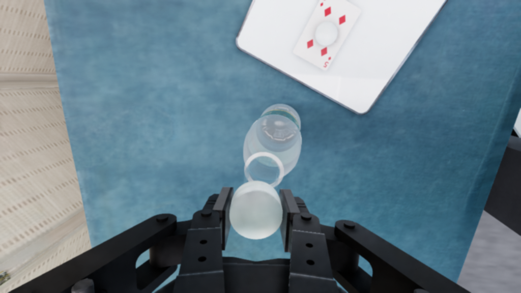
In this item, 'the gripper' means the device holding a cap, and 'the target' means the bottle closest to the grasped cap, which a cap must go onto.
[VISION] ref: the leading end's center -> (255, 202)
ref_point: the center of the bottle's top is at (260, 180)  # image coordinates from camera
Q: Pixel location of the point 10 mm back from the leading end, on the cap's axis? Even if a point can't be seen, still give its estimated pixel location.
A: (256, 210)
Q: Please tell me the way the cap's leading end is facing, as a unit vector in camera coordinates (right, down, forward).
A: [-0.02, -0.22, 0.98]
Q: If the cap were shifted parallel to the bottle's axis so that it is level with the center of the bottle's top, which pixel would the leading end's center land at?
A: (260, 190)
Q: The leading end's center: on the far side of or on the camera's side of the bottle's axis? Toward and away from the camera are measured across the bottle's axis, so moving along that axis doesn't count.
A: Far side
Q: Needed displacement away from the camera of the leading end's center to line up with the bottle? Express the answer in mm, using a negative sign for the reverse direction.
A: -7.6
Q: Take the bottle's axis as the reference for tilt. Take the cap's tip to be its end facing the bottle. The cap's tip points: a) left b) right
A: a
